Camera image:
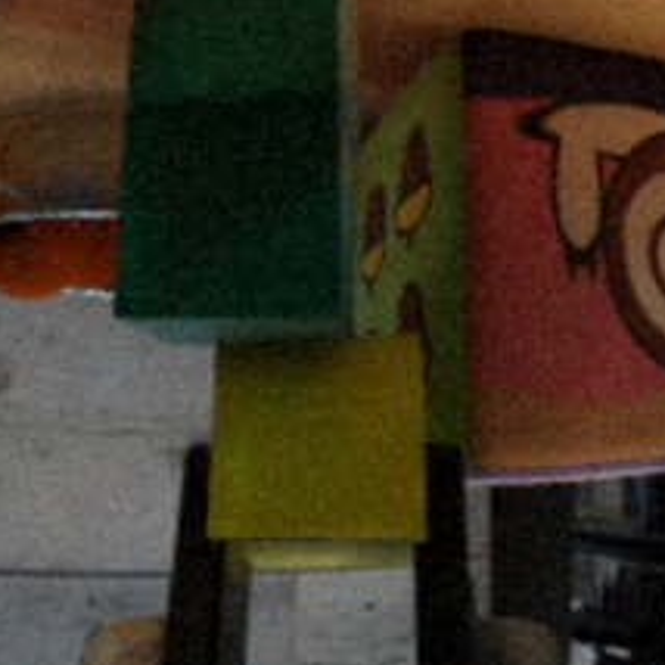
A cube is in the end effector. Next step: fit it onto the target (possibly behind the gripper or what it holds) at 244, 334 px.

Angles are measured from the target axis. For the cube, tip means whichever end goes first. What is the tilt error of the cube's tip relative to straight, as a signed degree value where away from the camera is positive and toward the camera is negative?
+13°

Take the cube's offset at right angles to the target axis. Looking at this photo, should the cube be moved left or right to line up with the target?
It should be moved left.

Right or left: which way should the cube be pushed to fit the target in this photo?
It should be pushed to the left.

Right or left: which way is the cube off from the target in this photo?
It's off to the right.

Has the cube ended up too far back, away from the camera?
Yes

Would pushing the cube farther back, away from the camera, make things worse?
Yes

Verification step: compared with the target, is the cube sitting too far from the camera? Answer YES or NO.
YES
